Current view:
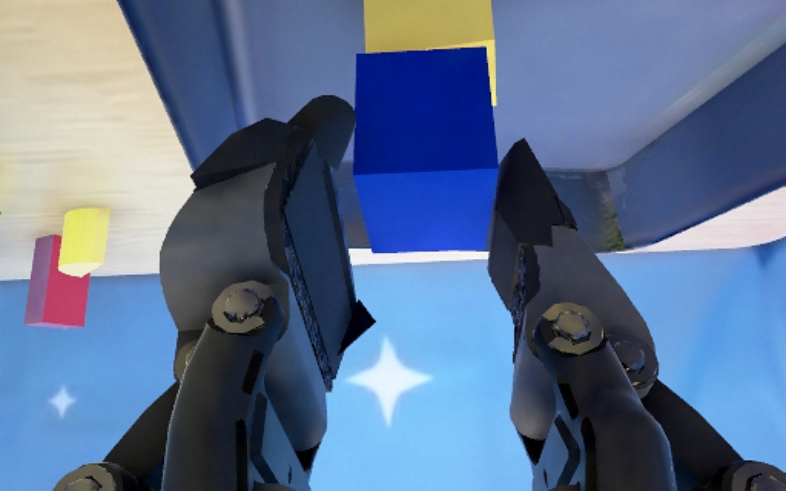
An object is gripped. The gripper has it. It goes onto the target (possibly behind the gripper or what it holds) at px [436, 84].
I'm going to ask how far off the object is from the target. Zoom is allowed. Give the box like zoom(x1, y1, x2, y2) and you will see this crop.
zoom(240, 0, 550, 310)
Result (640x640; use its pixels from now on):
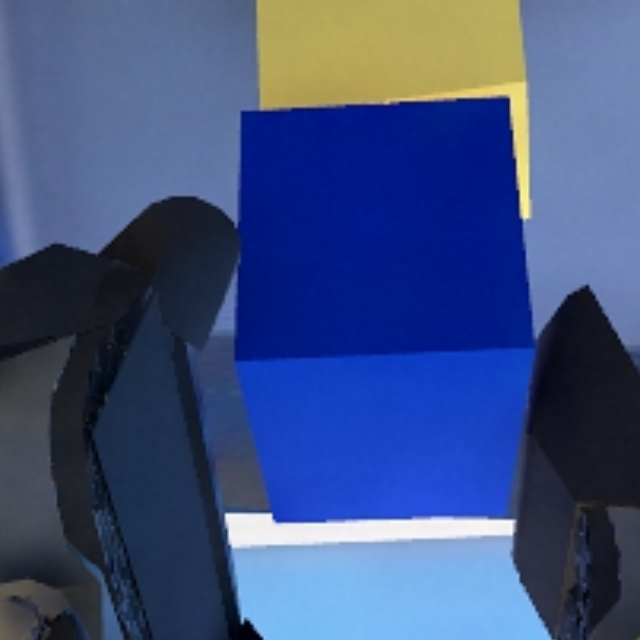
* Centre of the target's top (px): [406, 173]
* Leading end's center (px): [378, 217]
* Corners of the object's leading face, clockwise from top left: [240, 111], [509, 95], [487, 302], [276, 312]
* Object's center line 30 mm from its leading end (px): [387, 448]
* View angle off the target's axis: 59°
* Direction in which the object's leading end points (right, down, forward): [-0.01, -0.90, 0.43]
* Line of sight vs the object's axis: 51°
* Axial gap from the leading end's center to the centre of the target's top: 4 mm
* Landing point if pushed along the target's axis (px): [376, 184]

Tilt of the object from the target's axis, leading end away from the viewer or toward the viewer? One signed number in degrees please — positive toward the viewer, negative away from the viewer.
-10

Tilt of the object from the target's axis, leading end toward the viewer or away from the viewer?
Away

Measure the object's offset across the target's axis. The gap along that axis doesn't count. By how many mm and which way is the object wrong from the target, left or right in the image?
3 mm left

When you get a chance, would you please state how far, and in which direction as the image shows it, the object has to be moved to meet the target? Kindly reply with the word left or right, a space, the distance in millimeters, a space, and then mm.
right 3 mm

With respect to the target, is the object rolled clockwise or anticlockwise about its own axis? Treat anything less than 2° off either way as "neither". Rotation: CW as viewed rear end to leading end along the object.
Clockwise

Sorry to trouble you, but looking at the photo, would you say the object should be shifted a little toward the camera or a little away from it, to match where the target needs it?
toward

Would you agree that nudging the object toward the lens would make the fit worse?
No
